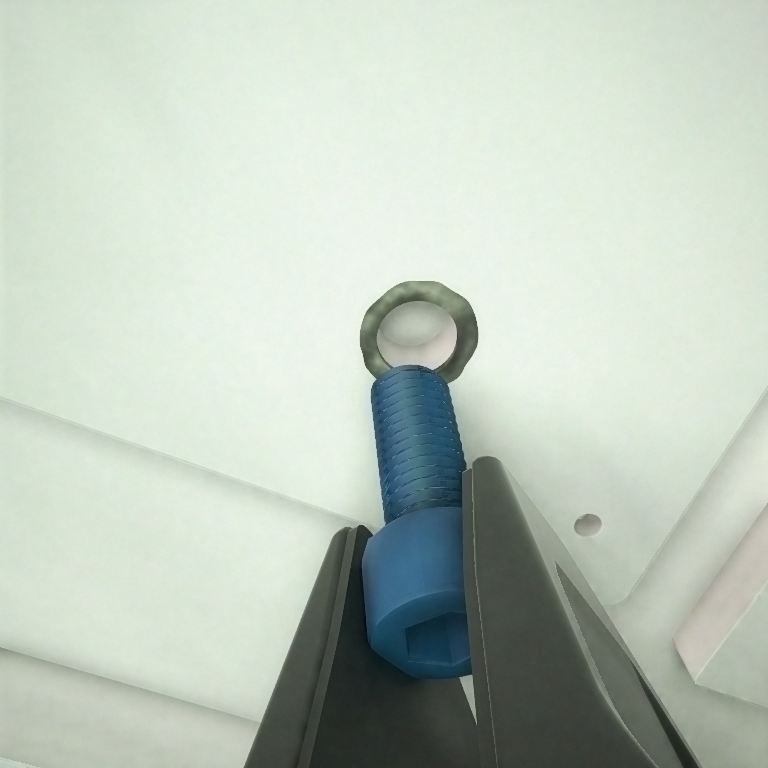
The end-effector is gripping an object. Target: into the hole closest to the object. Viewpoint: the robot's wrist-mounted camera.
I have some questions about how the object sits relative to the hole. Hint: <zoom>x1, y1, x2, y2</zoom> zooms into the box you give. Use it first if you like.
<zoom>190, 220, 600, 630</zoom>
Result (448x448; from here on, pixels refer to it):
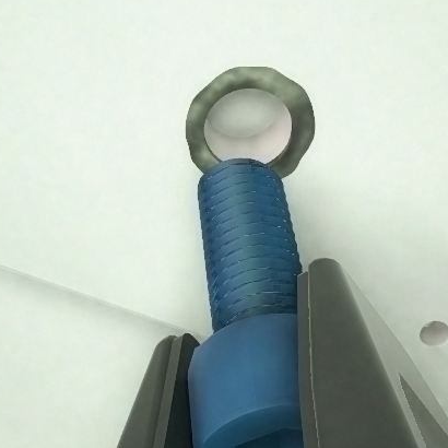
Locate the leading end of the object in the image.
[239, 189]
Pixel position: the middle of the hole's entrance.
[248, 131]
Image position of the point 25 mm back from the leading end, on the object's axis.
[278, 417]
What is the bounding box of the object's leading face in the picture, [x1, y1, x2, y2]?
[197, 156, 282, 220]
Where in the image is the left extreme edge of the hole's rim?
[204, 139]
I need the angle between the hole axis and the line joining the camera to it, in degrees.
21°
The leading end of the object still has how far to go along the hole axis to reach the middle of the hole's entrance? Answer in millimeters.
7.6 mm
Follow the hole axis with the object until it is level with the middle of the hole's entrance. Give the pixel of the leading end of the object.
[235, 158]
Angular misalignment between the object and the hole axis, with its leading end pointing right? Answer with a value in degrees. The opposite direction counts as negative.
0
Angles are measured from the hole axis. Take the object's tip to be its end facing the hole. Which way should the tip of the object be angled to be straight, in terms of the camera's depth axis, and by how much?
Away from the camera, 18°
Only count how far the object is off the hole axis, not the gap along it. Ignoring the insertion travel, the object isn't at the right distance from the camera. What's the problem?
It's too far from the camera.
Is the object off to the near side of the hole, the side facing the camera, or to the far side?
far
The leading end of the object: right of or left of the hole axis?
left
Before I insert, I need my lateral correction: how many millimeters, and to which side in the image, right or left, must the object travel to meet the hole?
1.8 mm, right
